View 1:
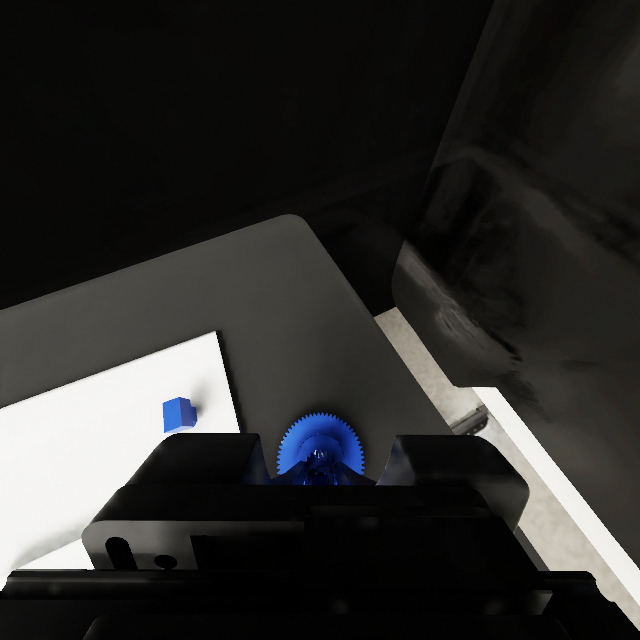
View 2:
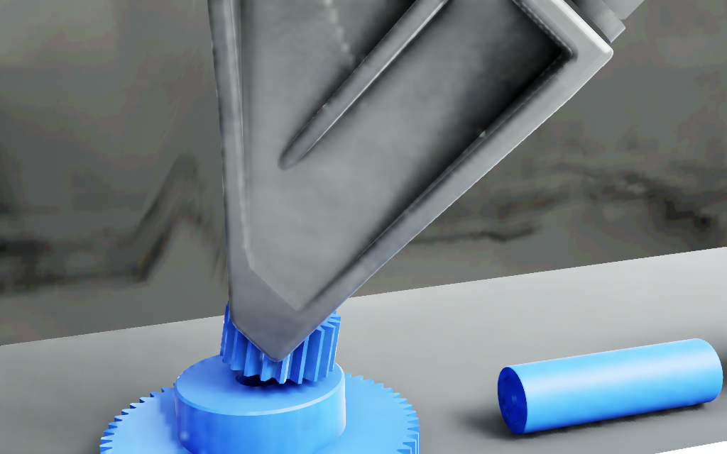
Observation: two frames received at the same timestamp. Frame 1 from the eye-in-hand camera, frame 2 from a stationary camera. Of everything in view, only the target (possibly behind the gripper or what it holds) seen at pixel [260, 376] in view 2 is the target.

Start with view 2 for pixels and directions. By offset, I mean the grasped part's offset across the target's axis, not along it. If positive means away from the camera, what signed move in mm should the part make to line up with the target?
+1 mm
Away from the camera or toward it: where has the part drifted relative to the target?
Toward it
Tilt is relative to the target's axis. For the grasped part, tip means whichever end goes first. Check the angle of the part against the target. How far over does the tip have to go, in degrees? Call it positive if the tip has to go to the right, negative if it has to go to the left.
+10°
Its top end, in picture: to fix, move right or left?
left
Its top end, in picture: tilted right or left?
right
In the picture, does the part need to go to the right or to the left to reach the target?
It needs to go to the left.
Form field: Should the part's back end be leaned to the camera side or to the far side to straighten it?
The back end should be leaned 2° to the far side.
